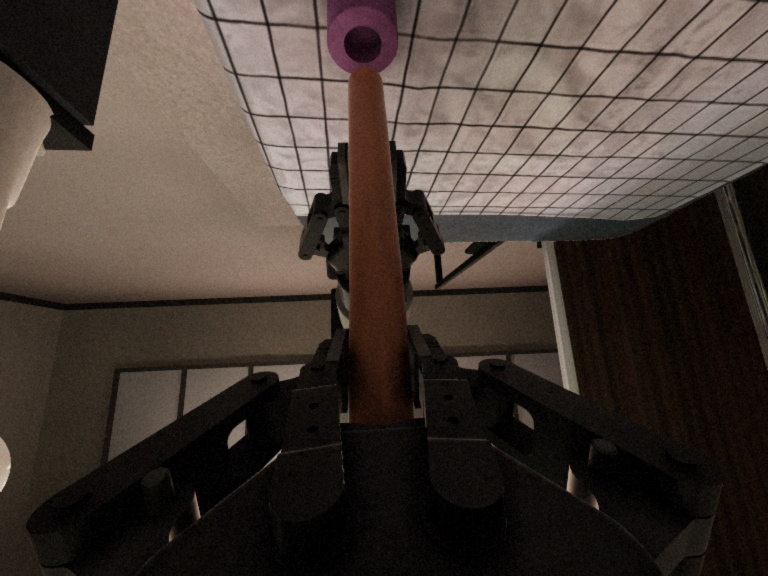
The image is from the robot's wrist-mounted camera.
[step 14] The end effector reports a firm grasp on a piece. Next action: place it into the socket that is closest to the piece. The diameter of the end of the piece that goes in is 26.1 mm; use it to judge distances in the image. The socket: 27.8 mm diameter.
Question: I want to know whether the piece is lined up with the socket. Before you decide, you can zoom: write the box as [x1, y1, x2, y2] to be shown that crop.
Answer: [290, 0, 520, 230]
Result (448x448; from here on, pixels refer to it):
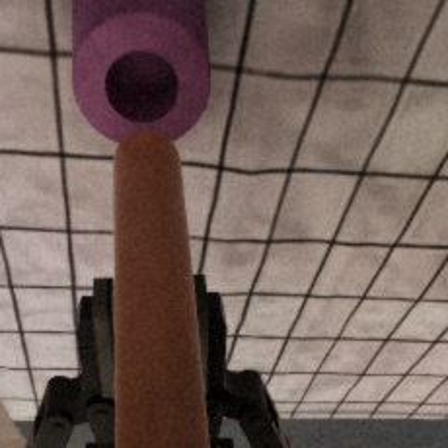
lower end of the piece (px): (147, 164)
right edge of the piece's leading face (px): (180, 163)
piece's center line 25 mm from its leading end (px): (148, 203)
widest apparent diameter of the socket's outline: 74 px
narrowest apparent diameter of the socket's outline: 71 px
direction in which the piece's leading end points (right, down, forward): [-0.05, -0.88, 0.48]
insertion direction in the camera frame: [-0.04, -0.97, 0.23]
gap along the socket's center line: 26 mm
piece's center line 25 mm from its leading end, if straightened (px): (149, 219)
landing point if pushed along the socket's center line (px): (145, 110)
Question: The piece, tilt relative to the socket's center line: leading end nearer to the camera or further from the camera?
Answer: further
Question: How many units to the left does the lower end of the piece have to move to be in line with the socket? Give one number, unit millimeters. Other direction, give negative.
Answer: +1
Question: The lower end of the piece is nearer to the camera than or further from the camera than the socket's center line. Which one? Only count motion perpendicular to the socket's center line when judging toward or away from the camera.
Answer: further
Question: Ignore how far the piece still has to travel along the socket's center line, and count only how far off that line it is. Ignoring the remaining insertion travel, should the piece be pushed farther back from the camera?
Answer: No.
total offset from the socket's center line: 9 mm
